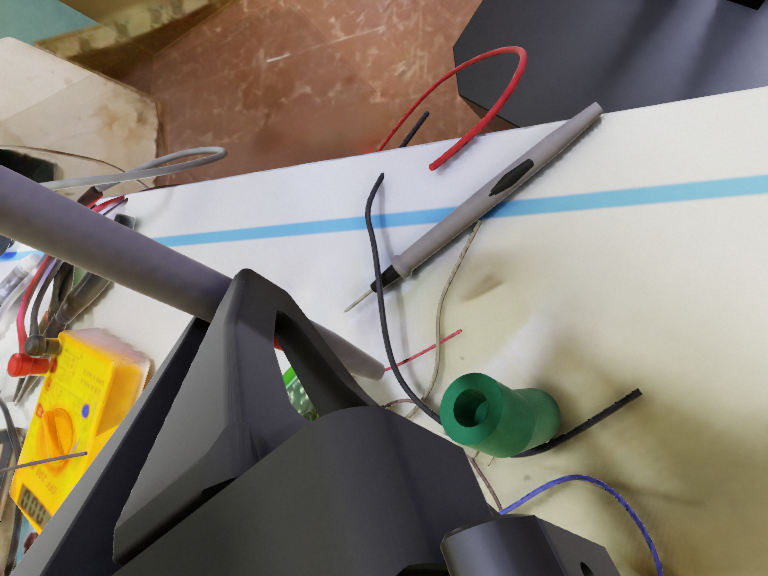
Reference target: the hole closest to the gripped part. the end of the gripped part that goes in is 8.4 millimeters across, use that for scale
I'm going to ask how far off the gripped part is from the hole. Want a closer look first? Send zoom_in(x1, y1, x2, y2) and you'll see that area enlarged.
zoom_in(260, 220, 540, 500)
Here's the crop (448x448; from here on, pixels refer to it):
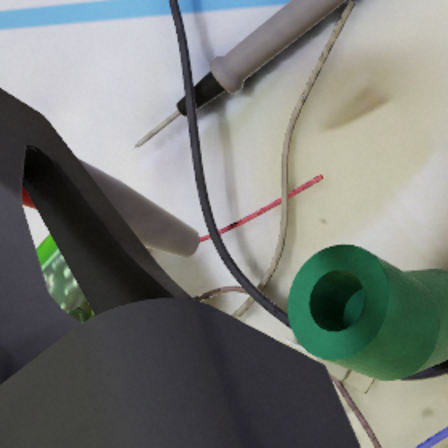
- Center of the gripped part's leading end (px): (187, 242)
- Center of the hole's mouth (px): (336, 300)
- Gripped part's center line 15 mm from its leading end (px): (140, 221)
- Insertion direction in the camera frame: [0.61, 0.39, 0.69]
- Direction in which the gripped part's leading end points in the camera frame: [0.56, 0.37, 0.74]
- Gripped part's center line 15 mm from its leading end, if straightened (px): (136, 219)
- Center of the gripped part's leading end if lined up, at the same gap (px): (211, 241)

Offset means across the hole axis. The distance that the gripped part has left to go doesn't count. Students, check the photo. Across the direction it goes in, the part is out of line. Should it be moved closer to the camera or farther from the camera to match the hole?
Closer

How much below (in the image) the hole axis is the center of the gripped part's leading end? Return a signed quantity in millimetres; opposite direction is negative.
2.2

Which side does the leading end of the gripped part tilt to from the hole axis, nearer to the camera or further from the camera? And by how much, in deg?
4° further
